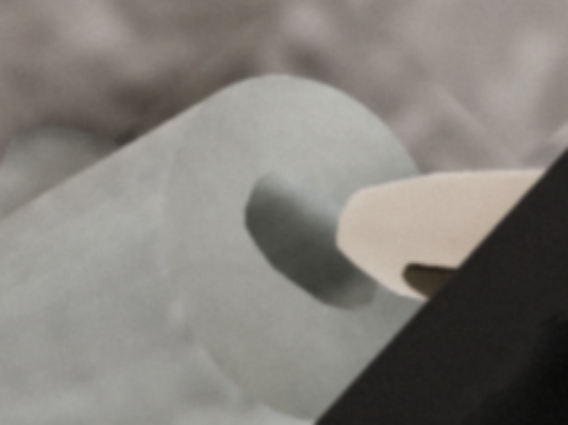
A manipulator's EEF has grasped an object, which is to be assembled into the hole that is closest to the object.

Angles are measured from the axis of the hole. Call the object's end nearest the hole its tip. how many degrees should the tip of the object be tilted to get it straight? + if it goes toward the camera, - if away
+5°
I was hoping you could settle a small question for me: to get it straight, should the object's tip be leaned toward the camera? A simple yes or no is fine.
Yes
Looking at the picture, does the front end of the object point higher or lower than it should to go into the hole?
higher
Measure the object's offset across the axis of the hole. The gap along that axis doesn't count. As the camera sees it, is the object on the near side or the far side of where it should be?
the near side
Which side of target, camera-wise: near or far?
Near.
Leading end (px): (358, 241)
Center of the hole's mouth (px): (316, 241)
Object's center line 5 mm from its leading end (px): (402, 243)
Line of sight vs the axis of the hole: 40°
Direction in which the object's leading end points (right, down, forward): [-0.69, 0.11, 0.72]
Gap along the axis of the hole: 7.1 mm
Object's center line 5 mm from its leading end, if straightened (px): (401, 224)
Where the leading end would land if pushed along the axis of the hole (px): (301, 264)
